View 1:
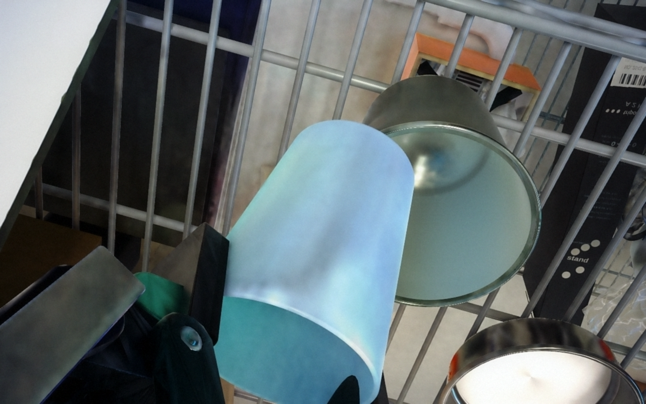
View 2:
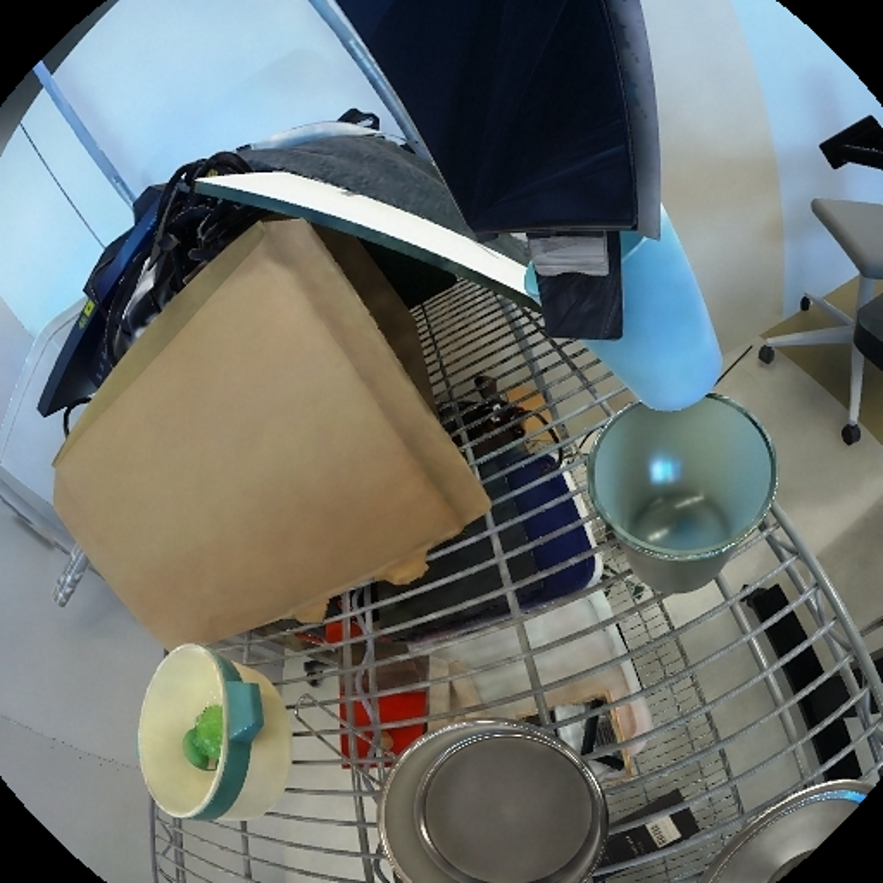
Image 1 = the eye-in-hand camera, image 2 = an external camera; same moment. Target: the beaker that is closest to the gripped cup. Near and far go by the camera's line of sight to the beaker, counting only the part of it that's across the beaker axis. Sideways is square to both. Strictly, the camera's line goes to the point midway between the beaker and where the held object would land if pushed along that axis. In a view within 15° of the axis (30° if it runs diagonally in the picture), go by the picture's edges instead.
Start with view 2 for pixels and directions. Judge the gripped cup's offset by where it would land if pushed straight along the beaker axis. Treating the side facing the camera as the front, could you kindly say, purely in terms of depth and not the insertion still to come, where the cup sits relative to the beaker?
Behind it
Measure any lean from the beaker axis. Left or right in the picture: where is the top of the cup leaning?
Left
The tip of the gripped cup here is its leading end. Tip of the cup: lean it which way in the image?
Left
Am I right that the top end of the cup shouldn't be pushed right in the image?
No
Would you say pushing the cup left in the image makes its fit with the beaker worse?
Yes
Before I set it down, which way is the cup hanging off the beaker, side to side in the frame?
Left
